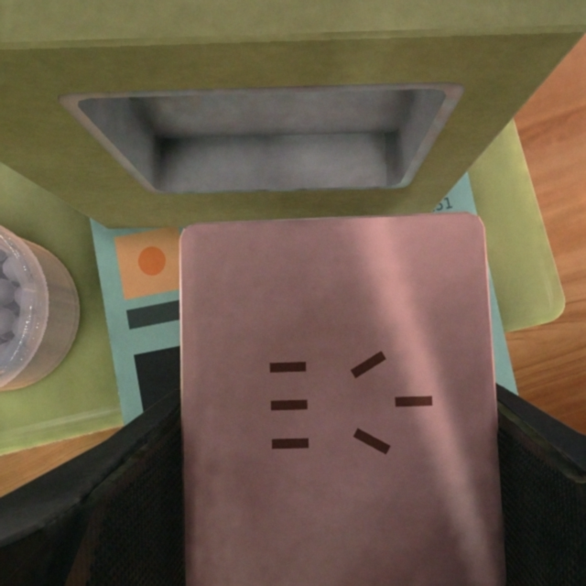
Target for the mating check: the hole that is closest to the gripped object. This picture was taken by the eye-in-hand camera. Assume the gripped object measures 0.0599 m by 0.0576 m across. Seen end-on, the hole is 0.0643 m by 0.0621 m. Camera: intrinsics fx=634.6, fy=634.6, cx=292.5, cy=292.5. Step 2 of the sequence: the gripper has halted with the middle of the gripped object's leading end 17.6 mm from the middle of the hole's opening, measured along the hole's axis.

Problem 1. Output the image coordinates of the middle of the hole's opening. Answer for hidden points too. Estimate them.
[270, 151]
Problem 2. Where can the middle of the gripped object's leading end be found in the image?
[328, 241]
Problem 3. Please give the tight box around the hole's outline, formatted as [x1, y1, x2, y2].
[70, 88, 450, 191]
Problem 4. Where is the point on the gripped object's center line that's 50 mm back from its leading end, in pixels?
[336, 458]
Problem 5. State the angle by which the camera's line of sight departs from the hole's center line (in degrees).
72°
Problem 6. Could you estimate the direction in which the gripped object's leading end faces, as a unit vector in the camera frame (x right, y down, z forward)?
[-0.03, -0.99, 0.11]
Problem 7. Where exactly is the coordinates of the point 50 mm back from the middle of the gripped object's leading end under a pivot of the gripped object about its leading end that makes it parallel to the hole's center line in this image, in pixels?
[333, 457]
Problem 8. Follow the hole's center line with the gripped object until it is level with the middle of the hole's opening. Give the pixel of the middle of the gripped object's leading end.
[326, 169]
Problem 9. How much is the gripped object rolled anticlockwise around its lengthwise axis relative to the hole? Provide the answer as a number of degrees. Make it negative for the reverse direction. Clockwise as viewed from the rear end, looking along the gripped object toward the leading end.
+1
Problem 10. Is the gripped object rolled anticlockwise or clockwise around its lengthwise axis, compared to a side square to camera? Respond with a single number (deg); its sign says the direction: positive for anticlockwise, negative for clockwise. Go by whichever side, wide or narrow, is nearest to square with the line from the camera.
-1
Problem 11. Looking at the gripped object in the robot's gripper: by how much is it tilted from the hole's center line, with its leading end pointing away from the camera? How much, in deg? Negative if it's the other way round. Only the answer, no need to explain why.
+1
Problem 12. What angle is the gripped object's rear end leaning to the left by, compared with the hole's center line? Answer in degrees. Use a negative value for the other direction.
-1
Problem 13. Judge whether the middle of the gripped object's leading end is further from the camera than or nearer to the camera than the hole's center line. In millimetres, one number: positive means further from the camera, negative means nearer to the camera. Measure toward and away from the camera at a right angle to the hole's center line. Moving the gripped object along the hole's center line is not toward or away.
+14.0
